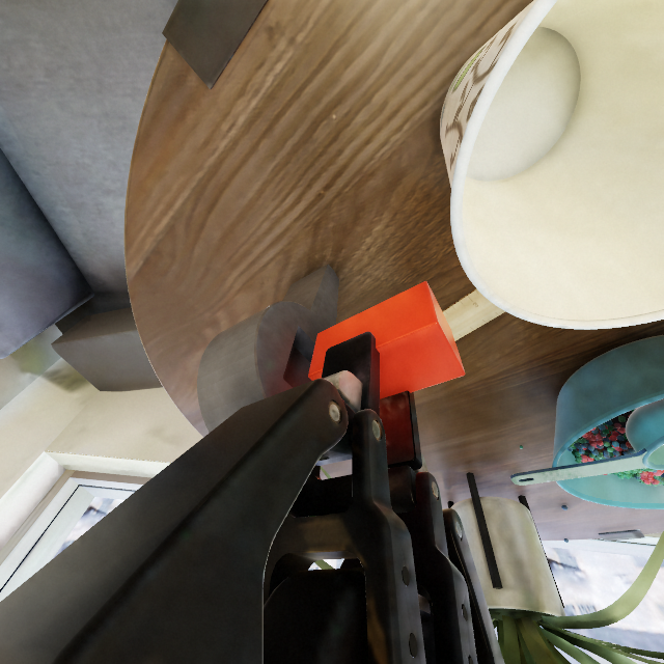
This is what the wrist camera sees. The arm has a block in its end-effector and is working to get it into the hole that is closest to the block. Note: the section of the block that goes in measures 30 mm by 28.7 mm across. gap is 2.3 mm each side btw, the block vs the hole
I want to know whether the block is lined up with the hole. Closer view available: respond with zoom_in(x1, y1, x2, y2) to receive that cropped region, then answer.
zoom_in(250, 220, 480, 450)
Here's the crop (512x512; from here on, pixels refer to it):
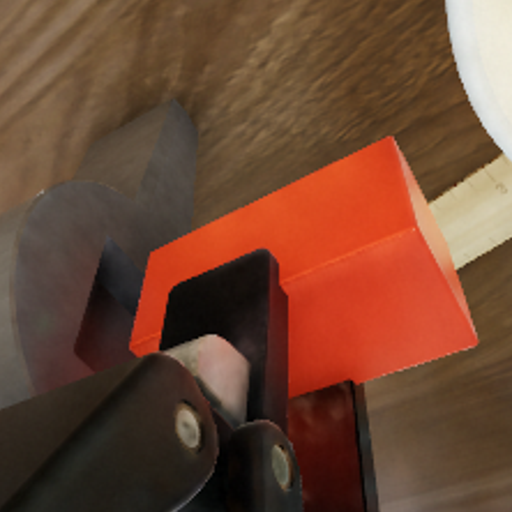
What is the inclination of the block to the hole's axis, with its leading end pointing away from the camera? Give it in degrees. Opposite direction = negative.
-1
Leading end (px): [177, 340]
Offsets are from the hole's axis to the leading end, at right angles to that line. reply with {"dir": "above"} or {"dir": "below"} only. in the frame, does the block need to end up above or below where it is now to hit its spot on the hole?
{"dir": "above"}
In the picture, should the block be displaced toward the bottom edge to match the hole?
No
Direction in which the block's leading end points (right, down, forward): [-0.83, 0.36, 0.42]
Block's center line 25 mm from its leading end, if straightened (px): [280, 302]
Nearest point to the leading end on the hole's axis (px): [160, 332]
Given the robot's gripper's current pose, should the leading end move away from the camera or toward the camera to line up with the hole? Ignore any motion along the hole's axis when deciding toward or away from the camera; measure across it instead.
Toward
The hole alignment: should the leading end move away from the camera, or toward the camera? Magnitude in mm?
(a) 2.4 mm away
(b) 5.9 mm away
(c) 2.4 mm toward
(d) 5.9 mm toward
d
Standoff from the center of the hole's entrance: 4.6 mm
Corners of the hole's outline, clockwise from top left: [107, 234], [194, 329], [179, 450], [72, 352]
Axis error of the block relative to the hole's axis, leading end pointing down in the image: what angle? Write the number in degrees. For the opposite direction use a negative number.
0
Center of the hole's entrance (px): [142, 339]
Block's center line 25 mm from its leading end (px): [281, 301]
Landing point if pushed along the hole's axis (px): [160, 346]
